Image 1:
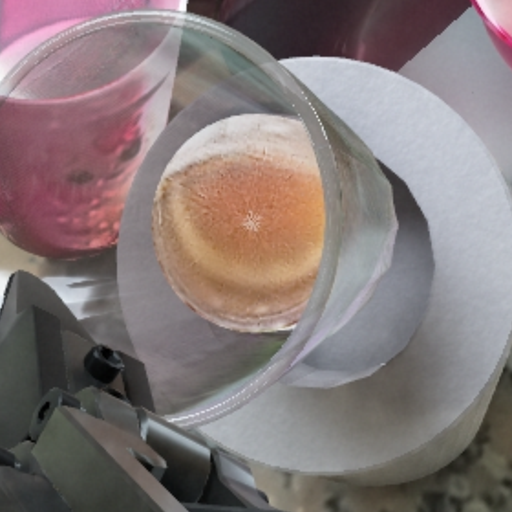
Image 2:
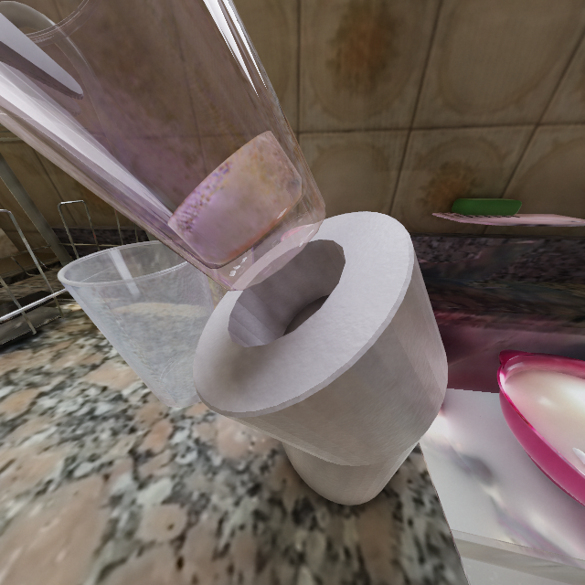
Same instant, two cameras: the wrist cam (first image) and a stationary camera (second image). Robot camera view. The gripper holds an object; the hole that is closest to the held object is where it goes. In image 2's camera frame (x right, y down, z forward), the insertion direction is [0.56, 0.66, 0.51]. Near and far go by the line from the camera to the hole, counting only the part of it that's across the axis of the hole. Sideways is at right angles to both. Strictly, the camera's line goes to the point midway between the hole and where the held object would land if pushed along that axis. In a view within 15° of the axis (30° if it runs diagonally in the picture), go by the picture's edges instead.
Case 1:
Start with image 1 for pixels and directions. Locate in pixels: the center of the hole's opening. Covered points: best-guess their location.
(308, 261)
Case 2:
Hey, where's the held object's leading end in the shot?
(289, 223)
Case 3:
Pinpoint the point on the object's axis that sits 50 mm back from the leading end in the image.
(220, 220)
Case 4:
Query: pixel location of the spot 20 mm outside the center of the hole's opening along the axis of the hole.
(290, 261)
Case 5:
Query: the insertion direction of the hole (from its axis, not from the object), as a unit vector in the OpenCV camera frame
[0.30, 0.13, 0.94]
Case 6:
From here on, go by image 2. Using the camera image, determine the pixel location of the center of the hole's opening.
(280, 284)
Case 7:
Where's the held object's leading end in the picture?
(274, 248)
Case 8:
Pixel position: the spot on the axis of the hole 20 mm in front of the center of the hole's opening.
(248, 248)
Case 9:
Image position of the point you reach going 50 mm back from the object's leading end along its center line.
(164, 114)
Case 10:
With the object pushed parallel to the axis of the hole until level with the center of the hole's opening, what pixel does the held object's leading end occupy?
(292, 270)
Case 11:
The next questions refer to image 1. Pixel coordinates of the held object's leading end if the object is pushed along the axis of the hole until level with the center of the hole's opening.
(301, 224)
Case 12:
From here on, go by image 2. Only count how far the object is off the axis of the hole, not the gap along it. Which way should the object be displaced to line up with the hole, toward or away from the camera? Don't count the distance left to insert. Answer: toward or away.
toward
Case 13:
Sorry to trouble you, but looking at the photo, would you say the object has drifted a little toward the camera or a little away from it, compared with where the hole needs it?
away
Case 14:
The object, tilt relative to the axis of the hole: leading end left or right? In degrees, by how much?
right, 1°
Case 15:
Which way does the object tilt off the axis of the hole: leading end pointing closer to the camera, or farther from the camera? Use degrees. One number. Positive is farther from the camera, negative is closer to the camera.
-2
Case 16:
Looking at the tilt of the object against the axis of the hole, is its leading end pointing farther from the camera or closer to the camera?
closer
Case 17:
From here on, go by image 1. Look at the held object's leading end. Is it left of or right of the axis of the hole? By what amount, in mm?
left, 1.6 mm
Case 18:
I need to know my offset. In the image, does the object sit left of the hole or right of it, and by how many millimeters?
Left of it, 1.6 mm
